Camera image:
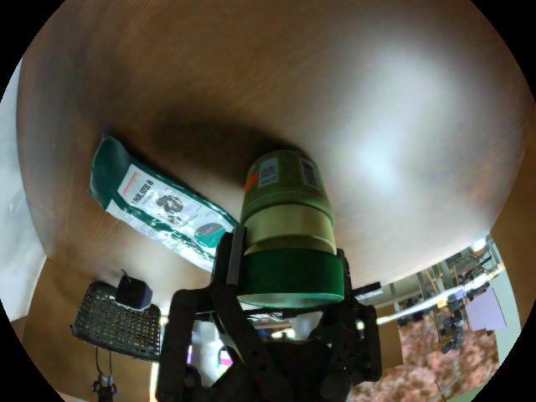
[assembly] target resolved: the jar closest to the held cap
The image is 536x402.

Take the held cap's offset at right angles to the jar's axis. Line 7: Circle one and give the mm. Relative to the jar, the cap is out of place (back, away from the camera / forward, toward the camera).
Back, away from the camera, 4.1 mm
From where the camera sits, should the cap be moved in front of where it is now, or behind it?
in front
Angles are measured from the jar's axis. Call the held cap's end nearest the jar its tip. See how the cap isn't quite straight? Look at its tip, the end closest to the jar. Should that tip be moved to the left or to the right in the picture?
Left
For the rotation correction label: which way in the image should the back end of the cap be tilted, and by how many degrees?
Right, 3°
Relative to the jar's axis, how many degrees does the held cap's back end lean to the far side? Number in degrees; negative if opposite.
5
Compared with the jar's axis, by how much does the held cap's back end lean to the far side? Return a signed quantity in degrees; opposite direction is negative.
5
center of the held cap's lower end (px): (289,268)
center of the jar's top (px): (289,259)
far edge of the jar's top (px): (290,276)
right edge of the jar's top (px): (336,255)
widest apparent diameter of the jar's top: 96 px
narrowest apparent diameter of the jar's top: 42 px
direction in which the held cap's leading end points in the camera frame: [0.05, -0.79, 0.61]
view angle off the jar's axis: 64°
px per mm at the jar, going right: 1.6
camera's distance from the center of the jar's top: 12.8 cm
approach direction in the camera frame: [0.01, -0.73, 0.68]
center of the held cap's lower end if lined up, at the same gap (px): (289,266)
